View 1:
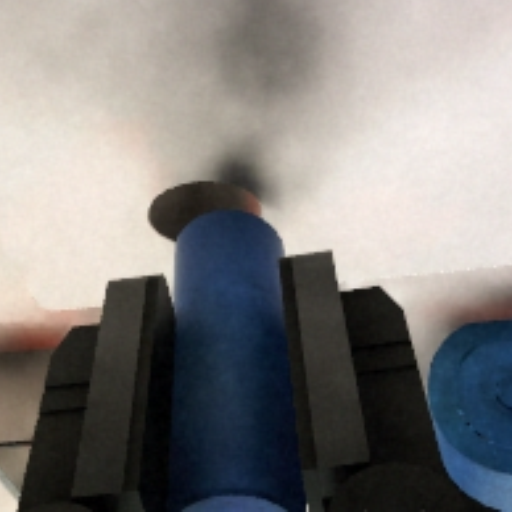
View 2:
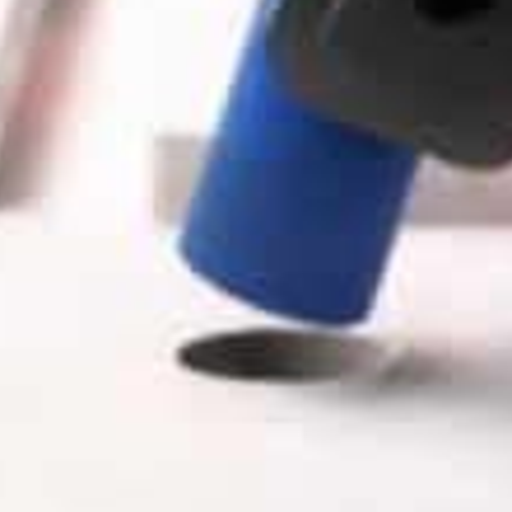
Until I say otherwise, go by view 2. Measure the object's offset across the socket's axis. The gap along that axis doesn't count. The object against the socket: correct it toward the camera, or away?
away
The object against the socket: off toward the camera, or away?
toward the camera
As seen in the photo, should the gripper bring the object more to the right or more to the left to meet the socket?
It should bring it more to the right.
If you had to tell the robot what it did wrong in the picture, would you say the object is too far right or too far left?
I'd say it's too far left.
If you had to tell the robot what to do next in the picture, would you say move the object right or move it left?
I'd say move it right.
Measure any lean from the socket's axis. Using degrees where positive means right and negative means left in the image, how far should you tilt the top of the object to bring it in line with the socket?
-19°
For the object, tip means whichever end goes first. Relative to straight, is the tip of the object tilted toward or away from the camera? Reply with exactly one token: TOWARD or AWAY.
AWAY
